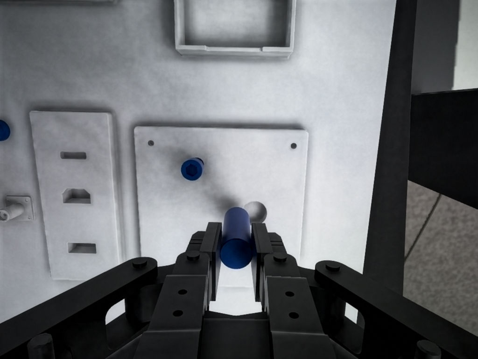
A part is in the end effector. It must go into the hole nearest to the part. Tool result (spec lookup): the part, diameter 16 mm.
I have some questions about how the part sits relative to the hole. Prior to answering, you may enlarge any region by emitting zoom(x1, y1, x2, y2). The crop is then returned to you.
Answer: zoom(190, 170, 290, 270)
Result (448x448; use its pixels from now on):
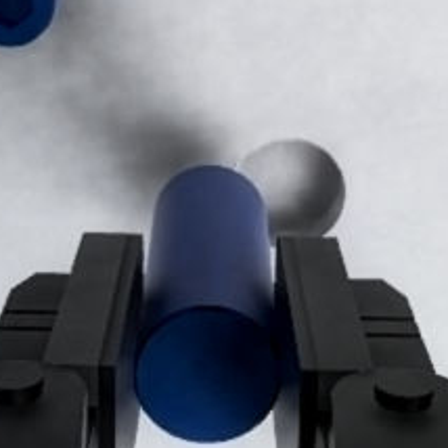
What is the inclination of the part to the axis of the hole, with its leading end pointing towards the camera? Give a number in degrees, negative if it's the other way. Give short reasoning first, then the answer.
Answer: Leading end at (209, 218)
30 mm back along its center line: (208, 304)
If it were straight, that would be at (205, 305)
The difference has a component of 1.4 px towards the camera
At about 7.76 px/mm, that's 1.4 / 7.76 = 0.2 mm
Its tail end leans asin(0.2 / 30) = 0° that way
=> 0
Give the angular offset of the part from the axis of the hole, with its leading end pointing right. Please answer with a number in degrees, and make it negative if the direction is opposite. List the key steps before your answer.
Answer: Leading end at (209, 218)
30 mm back along its center line: (208, 304)
If it were straight, that would be at (205, 305)
The difference has a component of 3.1 px right
At about 8.32 px/mm, that's 3.1 / 8.32 = 0.4 mm
Its tail end leans asin(0.4 / 30) = 1° that way, so its leading end points left
=> -1
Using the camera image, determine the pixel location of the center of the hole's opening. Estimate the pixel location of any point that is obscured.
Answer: (286, 193)
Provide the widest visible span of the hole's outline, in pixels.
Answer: 116
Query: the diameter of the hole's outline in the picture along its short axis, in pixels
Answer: 109
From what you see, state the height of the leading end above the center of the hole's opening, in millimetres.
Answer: 9.9
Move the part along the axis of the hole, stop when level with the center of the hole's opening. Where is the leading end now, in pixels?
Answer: (211, 194)
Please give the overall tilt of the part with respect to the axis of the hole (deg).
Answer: 1
